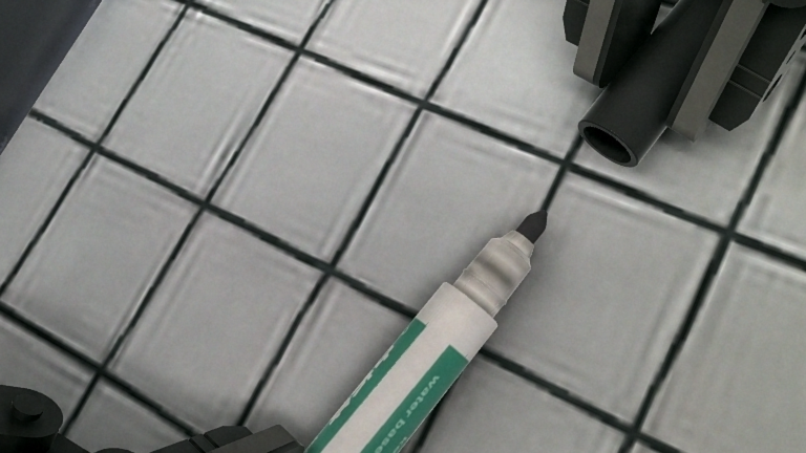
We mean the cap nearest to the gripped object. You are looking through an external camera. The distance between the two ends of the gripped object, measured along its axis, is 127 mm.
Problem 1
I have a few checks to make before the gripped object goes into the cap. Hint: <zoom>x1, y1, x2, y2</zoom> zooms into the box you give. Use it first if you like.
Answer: <zoom>430, 110, 670, 350</zoom>
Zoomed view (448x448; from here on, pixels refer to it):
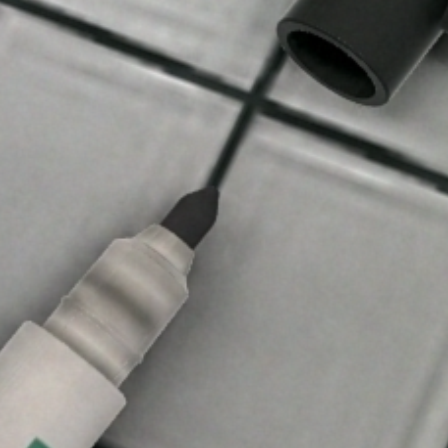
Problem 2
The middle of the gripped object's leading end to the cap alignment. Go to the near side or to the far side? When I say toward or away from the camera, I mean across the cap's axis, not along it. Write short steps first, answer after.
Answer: Leading end at [215, 189], cap at [330, 64]
Gap along the axis ≈ 19.4 mm
Pushed straight in, it lands at [314, 62]
Its miss has a component of 7.9 px to the far side
Scale that way ≈ 2.91 px/mm
Offset = 7.9 / 2.91 = 2.7 mm
Final answer: Near side
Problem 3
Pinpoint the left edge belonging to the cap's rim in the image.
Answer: [288, 33]
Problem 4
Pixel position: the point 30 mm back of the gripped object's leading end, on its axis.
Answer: [54, 388]
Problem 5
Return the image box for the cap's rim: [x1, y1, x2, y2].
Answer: [287, 30, 375, 98]
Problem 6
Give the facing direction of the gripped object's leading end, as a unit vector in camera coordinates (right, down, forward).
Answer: [0.63, -0.76, 0.12]
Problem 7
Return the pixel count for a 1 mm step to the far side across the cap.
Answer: 3.0
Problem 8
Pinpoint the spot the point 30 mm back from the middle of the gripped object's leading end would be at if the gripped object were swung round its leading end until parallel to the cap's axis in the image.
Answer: [57, 390]
